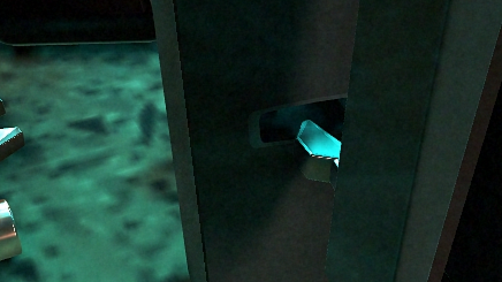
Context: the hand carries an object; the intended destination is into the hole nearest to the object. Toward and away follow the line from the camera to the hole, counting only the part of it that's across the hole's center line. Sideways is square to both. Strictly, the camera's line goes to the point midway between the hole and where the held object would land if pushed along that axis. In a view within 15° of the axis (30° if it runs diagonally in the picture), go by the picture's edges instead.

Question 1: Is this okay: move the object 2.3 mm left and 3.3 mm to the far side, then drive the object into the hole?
No. That move goes the wrong way. Roll the object 7° counterclockwise, as seen from its rear end. Move the object 2.3 mm left and 3.3 mm to the near side. Then slide it straight in.
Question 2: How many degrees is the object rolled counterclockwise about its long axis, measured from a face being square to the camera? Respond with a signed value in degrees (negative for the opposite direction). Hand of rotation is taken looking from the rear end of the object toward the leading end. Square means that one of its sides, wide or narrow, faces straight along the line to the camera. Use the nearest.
-33
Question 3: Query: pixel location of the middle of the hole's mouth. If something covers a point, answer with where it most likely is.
[306, 120]
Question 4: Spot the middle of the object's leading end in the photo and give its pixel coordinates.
[327, 128]
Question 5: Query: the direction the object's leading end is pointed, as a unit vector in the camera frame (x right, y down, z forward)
[-0.26, -0.56, 0.78]
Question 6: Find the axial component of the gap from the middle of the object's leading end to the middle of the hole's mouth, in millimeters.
0.6 mm
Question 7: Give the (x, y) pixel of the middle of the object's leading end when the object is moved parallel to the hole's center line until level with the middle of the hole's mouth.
[326, 127]
